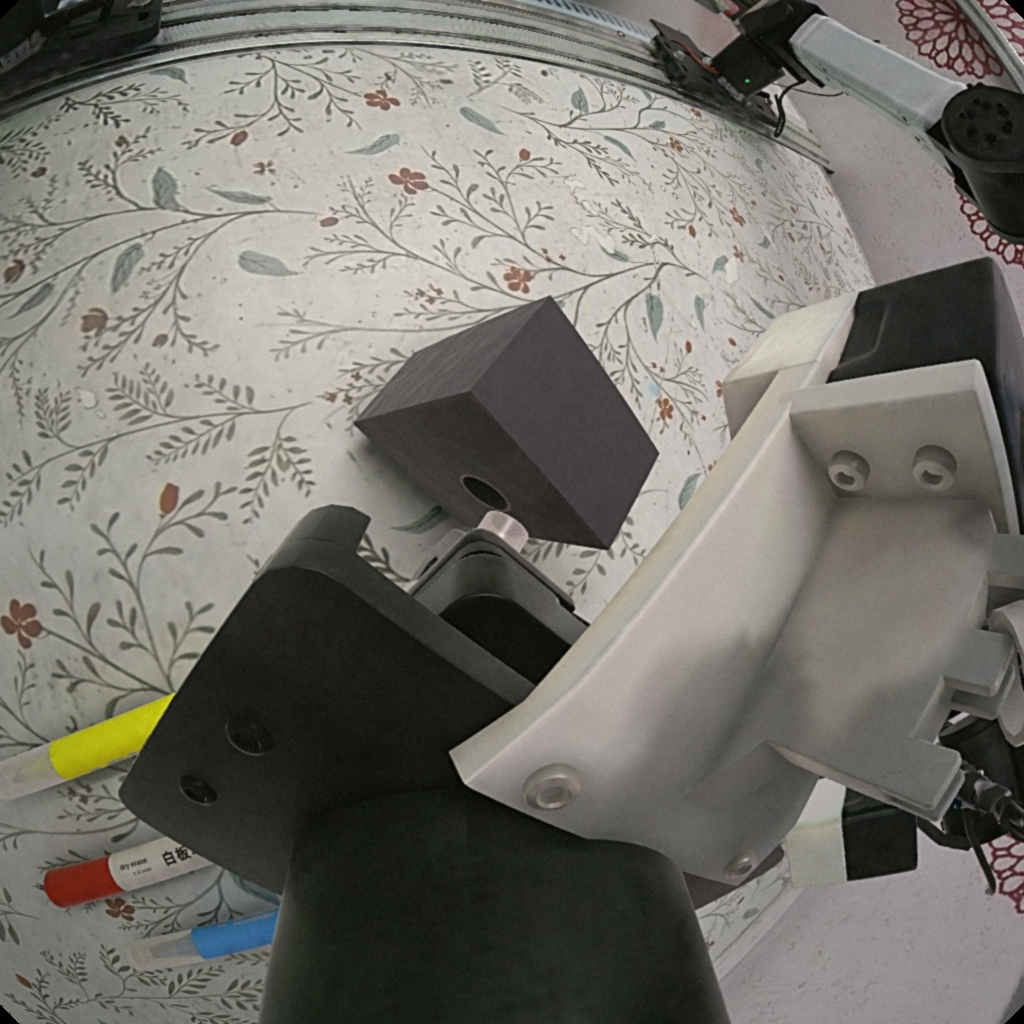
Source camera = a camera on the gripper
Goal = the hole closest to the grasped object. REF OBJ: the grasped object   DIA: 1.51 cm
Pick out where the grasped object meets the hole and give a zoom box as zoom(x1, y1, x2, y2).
zoom(410, 440, 570, 600)
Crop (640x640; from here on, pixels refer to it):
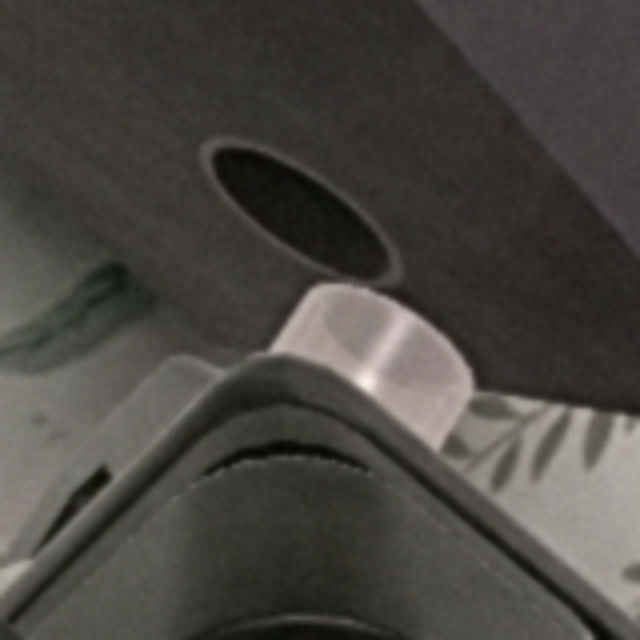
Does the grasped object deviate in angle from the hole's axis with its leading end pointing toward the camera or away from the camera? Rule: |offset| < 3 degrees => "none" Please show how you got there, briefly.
Leading end at (389, 344)
10 mm back along its center line: (325, 445)
If it were straight, that would be at (322, 448)
The difference has a component of 3.3 px toward the camera
At about 3.21 px/mm, that's 3.3 / 3.21 = 1.0 mm
Its tail end leans asin(1.0 / 10) = 6° that way, so its leading end points away from the camera
Final answer: Away
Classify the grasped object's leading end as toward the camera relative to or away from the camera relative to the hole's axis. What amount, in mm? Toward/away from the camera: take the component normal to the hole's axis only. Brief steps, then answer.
Leading end at (389, 344), hole at (300, 214)
Gap along the axis ≈ 3.0 mm
Pushed straight in, it lands at (409, 314)
Its miss has a component of 22.1 px away from the camera
Scale that way ≈ 4.2 px/mm
Offset = 22.1 / 4.2 = 5.3 mm
Final answer: Away, 5.3 mm
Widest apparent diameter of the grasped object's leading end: 191 px
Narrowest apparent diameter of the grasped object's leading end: 77 px
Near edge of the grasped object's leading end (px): (414, 312)
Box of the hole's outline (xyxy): [211, 146, 391, 279]
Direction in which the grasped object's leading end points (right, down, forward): [0.49, -0.76, 0.43]
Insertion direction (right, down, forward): [0.52, -0.79, 0.33]
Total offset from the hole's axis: 12.5 mm
